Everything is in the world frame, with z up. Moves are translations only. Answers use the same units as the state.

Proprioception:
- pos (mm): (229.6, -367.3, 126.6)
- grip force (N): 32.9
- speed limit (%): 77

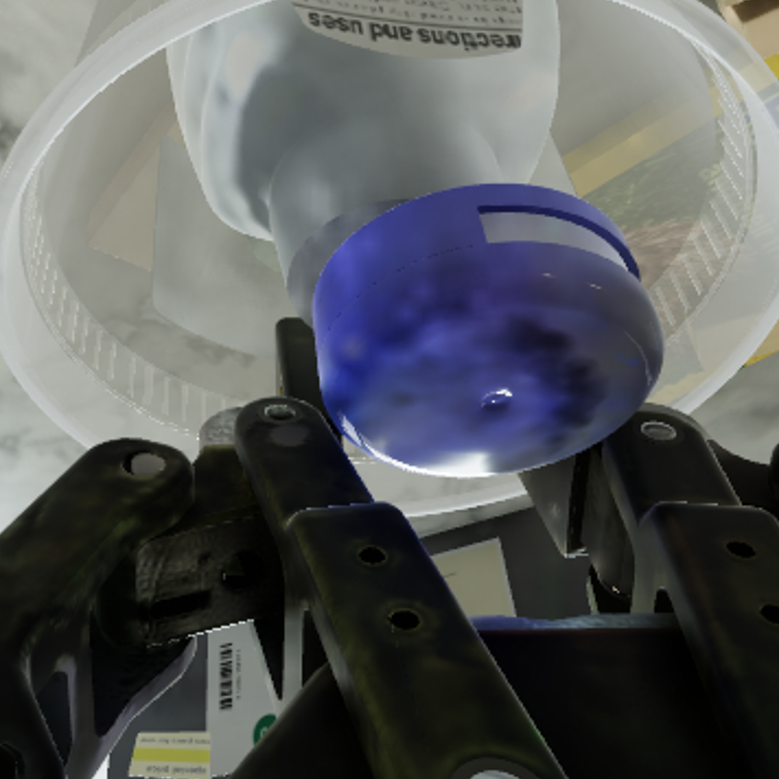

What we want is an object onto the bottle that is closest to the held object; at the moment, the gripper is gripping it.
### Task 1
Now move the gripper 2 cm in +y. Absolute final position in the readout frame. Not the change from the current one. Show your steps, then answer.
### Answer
Now at (229.6, -367.3, 126.6)
Move by (0.0, 20.0, 0.0)
x: 229.6 + 0.0 = 229.6
y: -367.3 + 20.0 = -347.3
z: 126.6 + 0.0 = 126.6
Answer: (229.6, -347.3, 126.6)

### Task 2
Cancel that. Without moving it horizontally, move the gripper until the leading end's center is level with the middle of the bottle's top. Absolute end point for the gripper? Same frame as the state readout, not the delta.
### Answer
(229.6, -367.3, 118.9)
